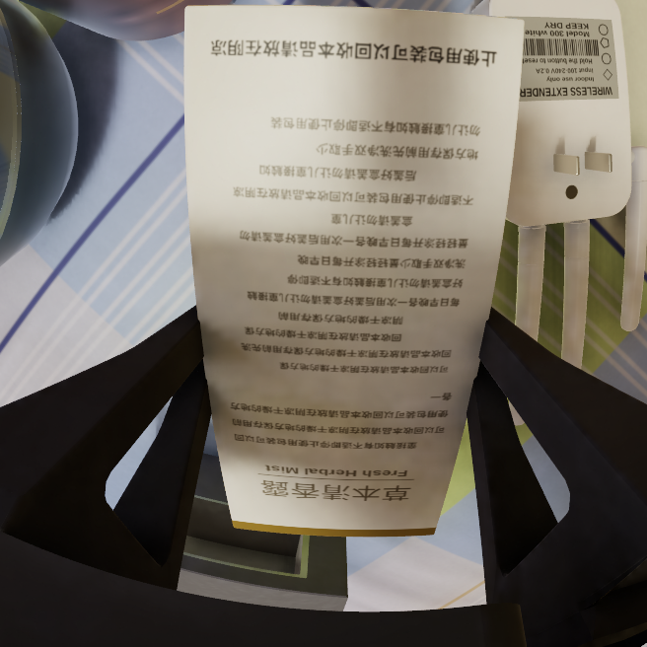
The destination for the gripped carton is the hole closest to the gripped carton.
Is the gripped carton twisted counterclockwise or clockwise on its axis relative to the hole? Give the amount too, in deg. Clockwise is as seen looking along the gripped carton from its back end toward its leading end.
Clockwise, 0.4°
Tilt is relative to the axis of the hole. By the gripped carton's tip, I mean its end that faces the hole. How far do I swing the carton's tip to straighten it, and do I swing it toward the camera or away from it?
11.1°, toward the camera
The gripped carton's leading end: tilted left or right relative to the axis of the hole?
Right
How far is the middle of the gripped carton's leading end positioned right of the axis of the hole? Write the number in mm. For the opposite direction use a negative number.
36
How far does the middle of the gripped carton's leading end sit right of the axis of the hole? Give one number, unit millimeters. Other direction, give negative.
36
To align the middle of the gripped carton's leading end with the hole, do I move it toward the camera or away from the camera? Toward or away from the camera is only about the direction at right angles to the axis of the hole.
Away
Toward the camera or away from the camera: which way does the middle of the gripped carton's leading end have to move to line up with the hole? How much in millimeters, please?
Away, 16 mm
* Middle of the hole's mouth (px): (225, 531)
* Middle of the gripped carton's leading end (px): (334, 497)
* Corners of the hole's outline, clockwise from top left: (163, 488), (304, 518), (300, 574), (139, 539)
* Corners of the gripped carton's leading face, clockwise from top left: (249, 456), (423, 462), (434, 535), (233, 528)
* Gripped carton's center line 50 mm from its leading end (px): (339, 389)
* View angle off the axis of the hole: 41.0°
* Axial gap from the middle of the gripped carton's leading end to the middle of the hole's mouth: 47 mm
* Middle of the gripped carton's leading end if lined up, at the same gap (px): (234, 449)
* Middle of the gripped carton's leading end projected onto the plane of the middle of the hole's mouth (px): (313, 577)
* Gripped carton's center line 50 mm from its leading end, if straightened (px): (365, 371)
